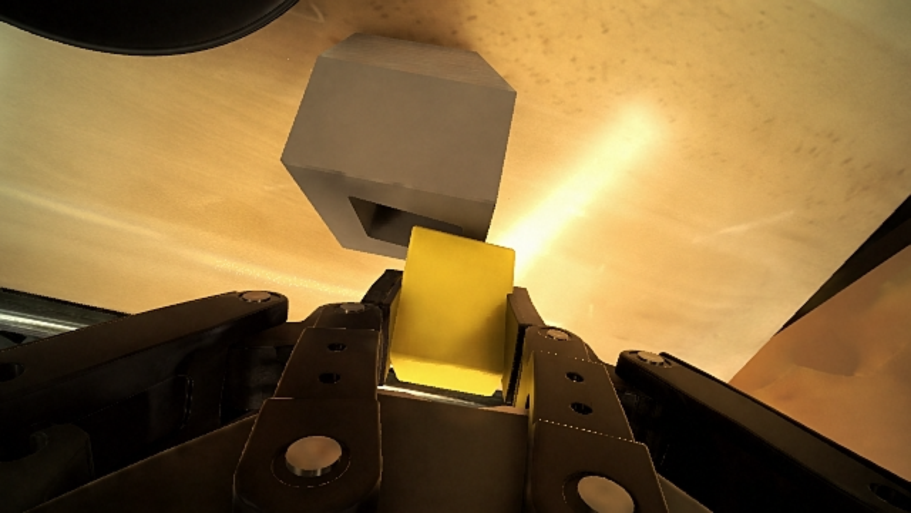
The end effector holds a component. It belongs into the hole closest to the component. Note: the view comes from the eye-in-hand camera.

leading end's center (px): (462, 260)
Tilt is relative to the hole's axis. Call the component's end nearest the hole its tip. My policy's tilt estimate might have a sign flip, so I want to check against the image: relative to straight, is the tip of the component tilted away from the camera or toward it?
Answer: The tip is tilted away from the camera.
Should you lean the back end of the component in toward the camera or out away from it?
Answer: away
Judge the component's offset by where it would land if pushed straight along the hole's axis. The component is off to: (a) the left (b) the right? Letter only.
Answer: b
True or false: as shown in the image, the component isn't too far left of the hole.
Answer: True
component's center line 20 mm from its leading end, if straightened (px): (450, 317)
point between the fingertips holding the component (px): (454, 303)
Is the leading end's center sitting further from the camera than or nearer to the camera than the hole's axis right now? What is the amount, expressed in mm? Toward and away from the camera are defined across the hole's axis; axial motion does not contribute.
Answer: 2.9 mm further
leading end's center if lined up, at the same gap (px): (407, 245)
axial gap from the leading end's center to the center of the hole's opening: 4.6 mm
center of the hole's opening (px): (410, 232)
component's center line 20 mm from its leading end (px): (454, 316)
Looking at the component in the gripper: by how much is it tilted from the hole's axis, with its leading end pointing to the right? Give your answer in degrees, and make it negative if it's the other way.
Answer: -3
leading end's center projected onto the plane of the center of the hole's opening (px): (465, 247)
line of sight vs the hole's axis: 71°
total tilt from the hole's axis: 10°
